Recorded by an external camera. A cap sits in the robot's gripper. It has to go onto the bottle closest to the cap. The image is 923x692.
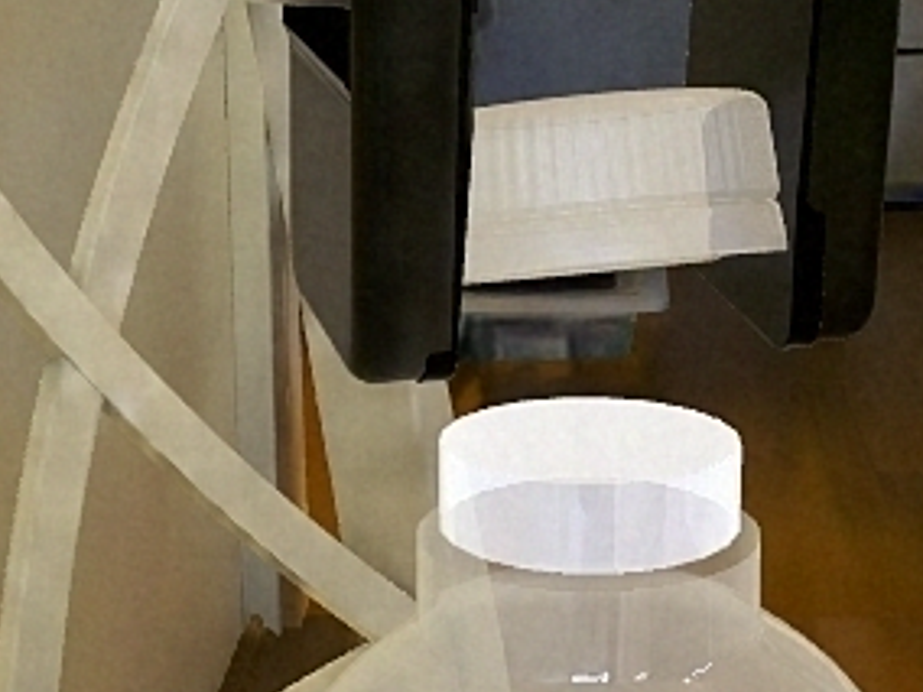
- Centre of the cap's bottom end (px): x=594, y=270
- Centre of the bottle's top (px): x=589, y=437
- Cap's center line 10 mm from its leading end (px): x=581, y=130
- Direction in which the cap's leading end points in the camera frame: [0.09, 1.00, -0.03]
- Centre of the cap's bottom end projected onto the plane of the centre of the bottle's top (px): x=593, y=437
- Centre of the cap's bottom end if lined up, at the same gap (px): x=591, y=269
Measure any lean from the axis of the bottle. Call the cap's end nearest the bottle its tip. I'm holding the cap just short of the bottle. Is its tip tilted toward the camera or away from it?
Toward the camera.
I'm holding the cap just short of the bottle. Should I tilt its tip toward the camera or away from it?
Away from the camera.
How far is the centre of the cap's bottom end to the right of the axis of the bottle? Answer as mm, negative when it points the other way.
0
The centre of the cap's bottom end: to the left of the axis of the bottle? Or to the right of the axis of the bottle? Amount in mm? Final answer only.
0 mm
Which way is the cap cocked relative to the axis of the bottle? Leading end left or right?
Right
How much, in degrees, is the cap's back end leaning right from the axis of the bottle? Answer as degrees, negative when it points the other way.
-6
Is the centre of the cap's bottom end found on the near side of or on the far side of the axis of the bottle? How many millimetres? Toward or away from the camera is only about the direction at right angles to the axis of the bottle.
0 mm
